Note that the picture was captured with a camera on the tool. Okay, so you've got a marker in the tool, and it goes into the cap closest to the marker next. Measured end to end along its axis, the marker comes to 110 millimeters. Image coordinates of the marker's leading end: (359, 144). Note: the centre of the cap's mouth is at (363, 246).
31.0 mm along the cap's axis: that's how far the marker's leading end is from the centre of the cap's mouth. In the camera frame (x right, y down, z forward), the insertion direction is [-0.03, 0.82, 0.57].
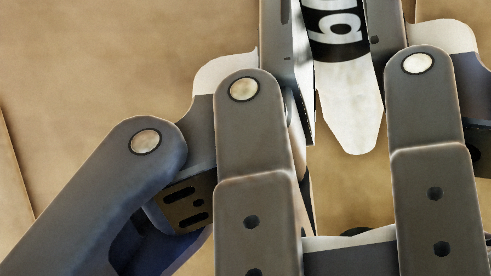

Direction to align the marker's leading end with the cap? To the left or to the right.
Right
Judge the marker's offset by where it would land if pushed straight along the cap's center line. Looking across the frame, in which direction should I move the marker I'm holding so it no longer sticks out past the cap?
To the right.
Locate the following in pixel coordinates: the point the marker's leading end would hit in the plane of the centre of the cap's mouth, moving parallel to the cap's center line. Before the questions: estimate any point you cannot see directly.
(354, 240)
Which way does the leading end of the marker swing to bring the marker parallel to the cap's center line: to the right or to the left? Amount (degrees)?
Left, 10 degrees
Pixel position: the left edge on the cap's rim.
(335, 244)
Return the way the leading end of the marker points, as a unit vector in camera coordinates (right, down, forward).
[0.15, 0.79, 0.59]
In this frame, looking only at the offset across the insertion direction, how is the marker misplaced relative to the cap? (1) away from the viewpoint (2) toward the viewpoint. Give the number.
1
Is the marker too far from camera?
Yes
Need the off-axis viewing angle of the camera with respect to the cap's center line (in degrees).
48 degrees
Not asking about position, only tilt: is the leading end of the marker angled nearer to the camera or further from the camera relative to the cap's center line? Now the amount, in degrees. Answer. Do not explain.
Further, 2 degrees
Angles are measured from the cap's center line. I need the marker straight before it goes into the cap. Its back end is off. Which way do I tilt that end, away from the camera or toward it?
Away from the camera.
